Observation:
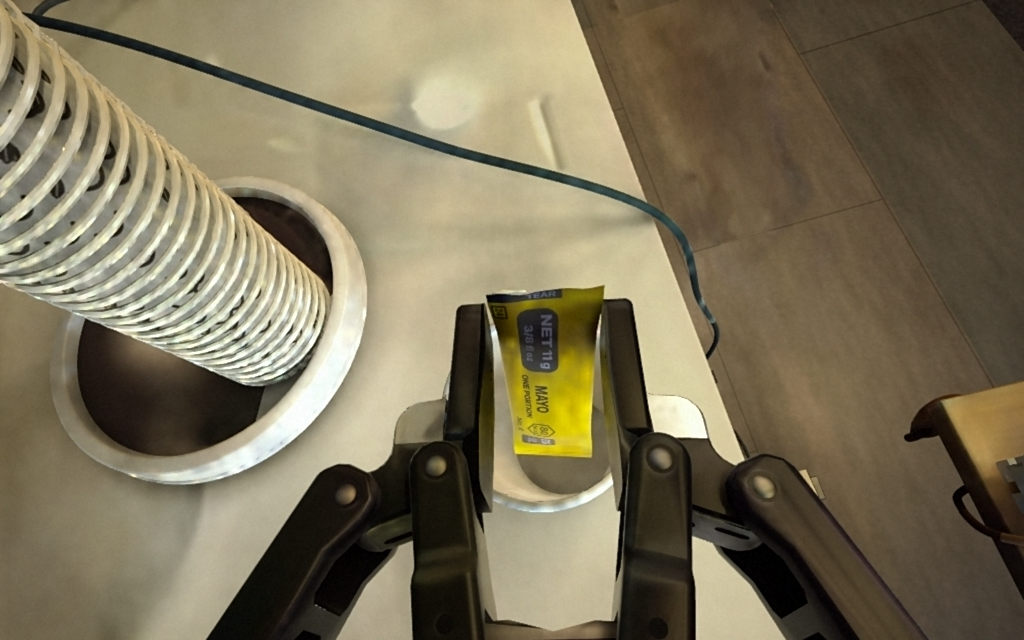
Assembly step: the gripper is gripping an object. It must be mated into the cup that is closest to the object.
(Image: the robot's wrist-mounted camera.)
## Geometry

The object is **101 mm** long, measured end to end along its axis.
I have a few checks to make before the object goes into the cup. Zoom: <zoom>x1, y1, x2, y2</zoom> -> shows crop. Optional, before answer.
<zoom>270, 110, 800, 640</zoom>
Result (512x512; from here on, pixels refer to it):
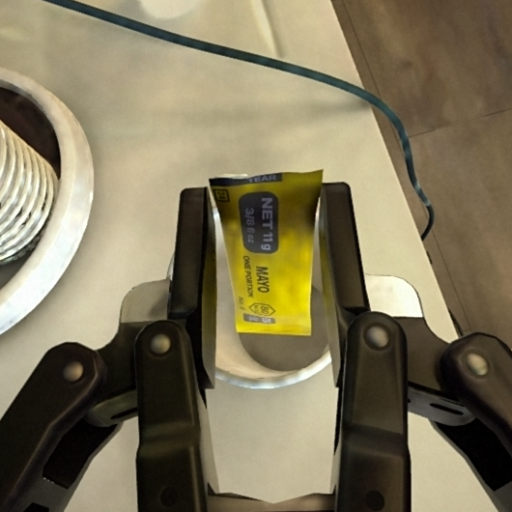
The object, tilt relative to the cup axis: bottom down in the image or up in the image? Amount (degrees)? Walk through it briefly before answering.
Bottom at (273, 333)
50 mm back along its center line: (270, 270)
If it were straight, that would be at (254, 309)
The difference has a component of 39.8 px up in the image
At about 3.09 px/mm, that's 39.8 / 3.09 = 12.9 mm
Its back end leans asin(12.9 / 50) = 15° that way, so its bottom points down in the image
Answer: 15° down
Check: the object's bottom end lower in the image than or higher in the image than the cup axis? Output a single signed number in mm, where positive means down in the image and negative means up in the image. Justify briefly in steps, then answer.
Bottom at (273, 333), cup at (260, 282)
Gap along the axis ≈ 18.2 mm
Pushed straight in, it lands at (278, 339)
Its miss has a component of 57.4 px down in the image
Scale that way ≈ 2.29 px/mm
Offset = 57.4 / 2.29 = 25.1 mm
Answer: 25.1
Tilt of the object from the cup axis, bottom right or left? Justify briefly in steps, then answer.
Bottom at (273, 333)
50 mm back along its center line: (270, 270)
If it were straight, that would be at (254, 309)
The difference has a component of 15.5 px right
At about 3.11 px/mm, that's 15.5 / 3.11 = 5.0 mm
Its back end leans asin(5.0 / 50) = 6° that way, so its bottom points left
Answer: left
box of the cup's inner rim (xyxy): [172, 197, 354, 379]
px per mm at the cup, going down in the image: 2.2
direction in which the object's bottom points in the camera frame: [0.08, 0.60, 0.80]
